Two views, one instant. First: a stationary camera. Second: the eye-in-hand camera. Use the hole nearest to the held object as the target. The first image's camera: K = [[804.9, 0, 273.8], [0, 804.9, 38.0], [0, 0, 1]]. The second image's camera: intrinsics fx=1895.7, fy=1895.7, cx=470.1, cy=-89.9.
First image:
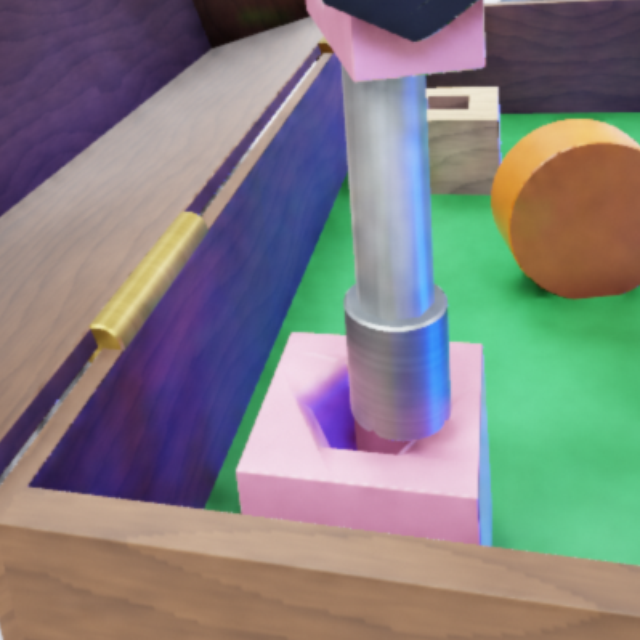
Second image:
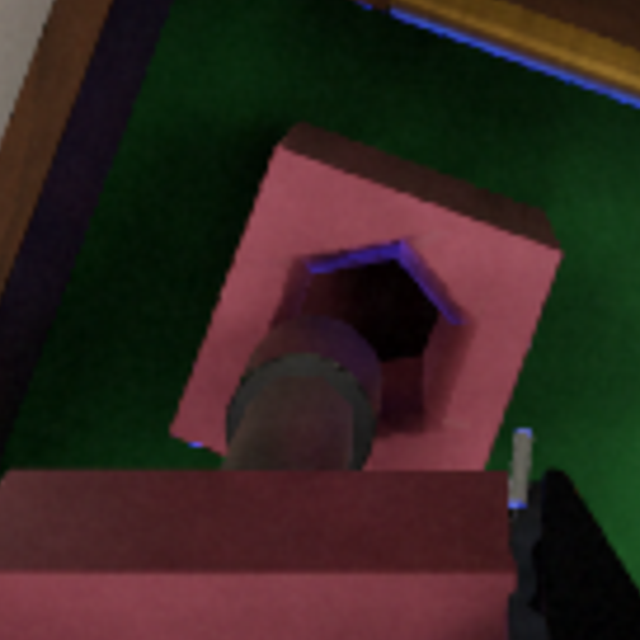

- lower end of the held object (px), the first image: [400, 406]
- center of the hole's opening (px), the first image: [370, 400]
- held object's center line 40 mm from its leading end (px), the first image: [382, 73]
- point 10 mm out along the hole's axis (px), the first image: [363, 327]
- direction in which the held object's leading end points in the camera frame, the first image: [0.08, 0.97, 0.24]
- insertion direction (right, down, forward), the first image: [0.11, 0.97, 0.23]
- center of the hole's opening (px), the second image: [366, 344]
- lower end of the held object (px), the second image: [313, 383]
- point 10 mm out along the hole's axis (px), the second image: [362, 370]
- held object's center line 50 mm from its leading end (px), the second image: [246, 599]
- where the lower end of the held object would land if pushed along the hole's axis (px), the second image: [315, 378]
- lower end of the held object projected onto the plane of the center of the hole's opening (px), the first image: [402, 421]

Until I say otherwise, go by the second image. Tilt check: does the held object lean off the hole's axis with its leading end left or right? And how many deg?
right, 1°

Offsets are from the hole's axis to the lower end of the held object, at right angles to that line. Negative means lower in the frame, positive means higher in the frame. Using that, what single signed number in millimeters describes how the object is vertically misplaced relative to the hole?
-3 mm

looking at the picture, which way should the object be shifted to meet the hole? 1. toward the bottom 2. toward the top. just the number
2

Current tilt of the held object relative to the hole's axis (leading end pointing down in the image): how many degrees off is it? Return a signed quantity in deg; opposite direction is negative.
-1

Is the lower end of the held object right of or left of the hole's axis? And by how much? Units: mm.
left, 4 mm

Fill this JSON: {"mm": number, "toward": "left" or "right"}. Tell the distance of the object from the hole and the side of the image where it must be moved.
{"mm": 4, "toward": "right"}
